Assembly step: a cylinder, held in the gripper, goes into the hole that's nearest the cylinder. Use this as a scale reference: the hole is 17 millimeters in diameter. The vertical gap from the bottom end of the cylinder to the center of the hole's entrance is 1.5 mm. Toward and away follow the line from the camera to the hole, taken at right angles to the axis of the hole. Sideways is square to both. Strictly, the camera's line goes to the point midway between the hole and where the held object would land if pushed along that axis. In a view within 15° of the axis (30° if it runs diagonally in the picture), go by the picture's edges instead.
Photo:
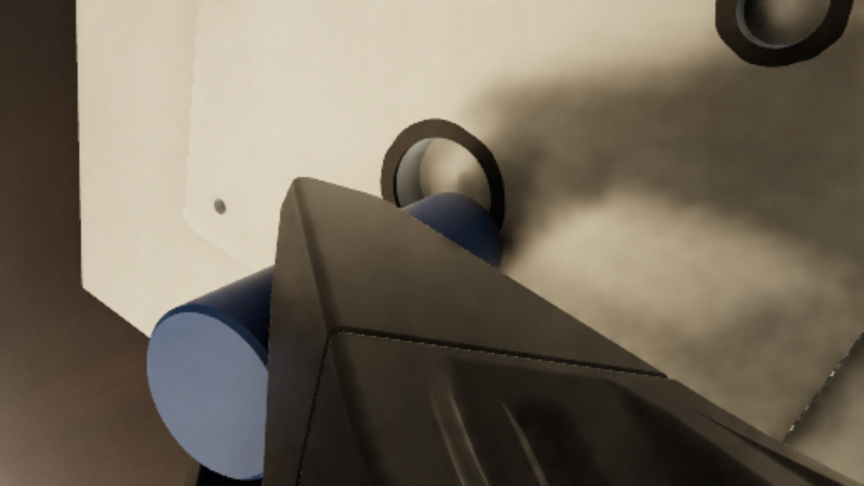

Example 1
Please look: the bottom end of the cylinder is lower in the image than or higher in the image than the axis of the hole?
Lower

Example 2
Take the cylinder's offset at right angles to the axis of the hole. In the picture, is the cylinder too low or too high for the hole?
It's too low in the picture.

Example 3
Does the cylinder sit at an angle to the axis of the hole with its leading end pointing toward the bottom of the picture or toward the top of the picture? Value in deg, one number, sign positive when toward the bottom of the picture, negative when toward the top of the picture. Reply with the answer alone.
0

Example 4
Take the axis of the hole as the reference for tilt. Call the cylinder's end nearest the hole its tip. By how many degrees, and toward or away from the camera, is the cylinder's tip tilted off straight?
5 degrees, away from the camera.

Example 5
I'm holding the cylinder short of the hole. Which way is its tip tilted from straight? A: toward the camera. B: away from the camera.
B

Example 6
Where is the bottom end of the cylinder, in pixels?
(453, 243)

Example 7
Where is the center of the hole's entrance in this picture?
(439, 193)

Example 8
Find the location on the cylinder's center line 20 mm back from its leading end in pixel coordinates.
(387, 285)

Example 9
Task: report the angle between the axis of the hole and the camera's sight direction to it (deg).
33

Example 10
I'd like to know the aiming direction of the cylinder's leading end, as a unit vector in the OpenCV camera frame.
[0.44, -0.26, 0.86]

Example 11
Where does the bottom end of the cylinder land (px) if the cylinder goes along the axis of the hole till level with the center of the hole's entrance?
(458, 240)
